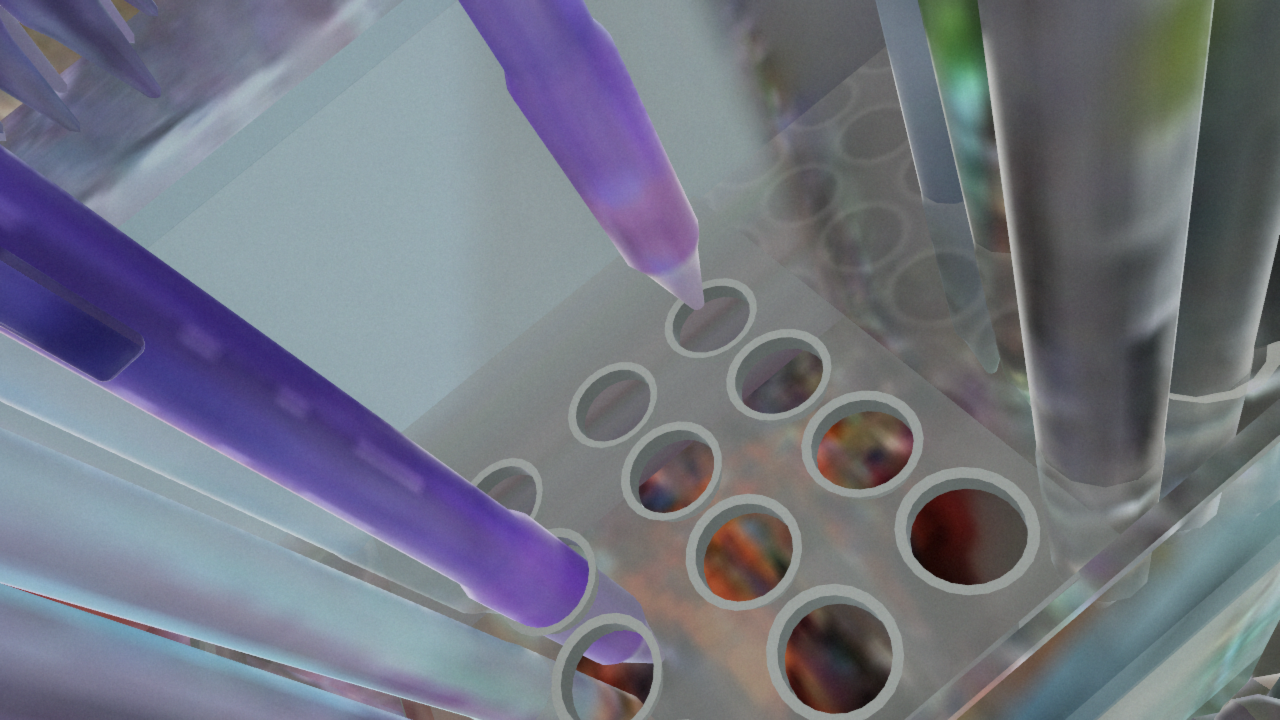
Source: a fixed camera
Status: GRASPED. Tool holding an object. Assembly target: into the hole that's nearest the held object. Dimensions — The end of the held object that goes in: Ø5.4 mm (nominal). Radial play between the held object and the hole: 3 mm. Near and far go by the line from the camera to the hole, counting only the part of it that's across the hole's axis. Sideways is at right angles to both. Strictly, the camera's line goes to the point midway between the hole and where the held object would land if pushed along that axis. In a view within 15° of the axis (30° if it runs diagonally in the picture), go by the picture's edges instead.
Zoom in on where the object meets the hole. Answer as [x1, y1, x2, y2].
[560, 150, 850, 440]
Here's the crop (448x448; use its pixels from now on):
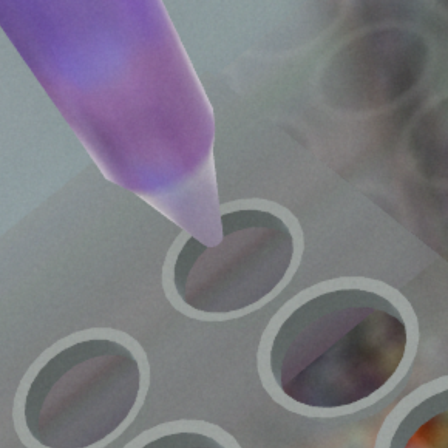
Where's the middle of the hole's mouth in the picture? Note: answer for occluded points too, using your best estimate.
(231,258)
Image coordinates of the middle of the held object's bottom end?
(216,244)
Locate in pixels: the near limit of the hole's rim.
(256,299)
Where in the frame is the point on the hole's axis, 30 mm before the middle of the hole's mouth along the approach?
(85,17)
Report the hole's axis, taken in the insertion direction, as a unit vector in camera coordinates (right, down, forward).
[0.42, 0.55, 0.72]
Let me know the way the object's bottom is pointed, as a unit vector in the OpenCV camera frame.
[0.37, 0.49, 0.79]
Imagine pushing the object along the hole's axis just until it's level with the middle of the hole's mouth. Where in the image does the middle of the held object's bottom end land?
(220,251)
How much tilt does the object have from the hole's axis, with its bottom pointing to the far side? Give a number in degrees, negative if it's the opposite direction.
5.5
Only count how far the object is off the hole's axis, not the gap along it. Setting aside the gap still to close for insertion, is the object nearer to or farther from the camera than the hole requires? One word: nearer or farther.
farther
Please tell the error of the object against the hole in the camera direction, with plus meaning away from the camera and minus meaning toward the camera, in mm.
+1.5 mm
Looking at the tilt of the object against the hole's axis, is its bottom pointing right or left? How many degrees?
left, 1.0°
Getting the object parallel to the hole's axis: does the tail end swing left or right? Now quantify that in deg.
left, 1.0°
